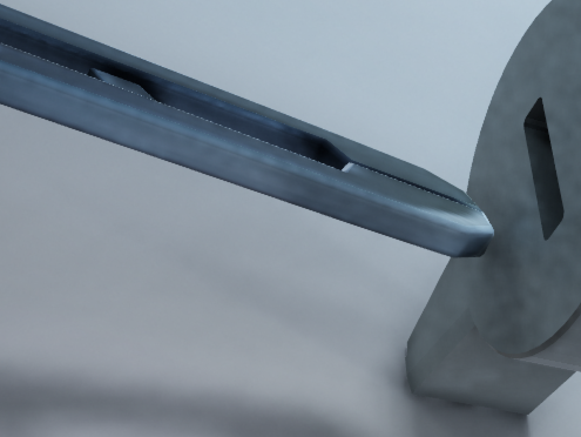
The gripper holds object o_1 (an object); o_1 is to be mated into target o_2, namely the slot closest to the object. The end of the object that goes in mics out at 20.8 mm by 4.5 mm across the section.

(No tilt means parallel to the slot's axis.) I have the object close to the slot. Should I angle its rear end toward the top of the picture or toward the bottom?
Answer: Bottom
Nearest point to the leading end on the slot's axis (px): (519, 160)
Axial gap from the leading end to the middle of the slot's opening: 3 mm
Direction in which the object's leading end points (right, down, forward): [0.84, 0.28, 0.47]
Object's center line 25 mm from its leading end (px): (310, 164)
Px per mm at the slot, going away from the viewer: 3.3

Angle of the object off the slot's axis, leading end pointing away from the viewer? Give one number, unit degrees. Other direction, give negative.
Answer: 5

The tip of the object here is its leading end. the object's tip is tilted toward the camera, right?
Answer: no

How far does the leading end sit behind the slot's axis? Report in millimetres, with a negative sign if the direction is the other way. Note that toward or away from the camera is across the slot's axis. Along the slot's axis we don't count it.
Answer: 8
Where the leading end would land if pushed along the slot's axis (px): (500, 231)
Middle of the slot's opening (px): (542, 166)

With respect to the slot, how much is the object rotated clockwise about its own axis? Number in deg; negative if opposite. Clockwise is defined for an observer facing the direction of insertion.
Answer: -25

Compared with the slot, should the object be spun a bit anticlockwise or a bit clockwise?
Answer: clockwise
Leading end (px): (478, 226)
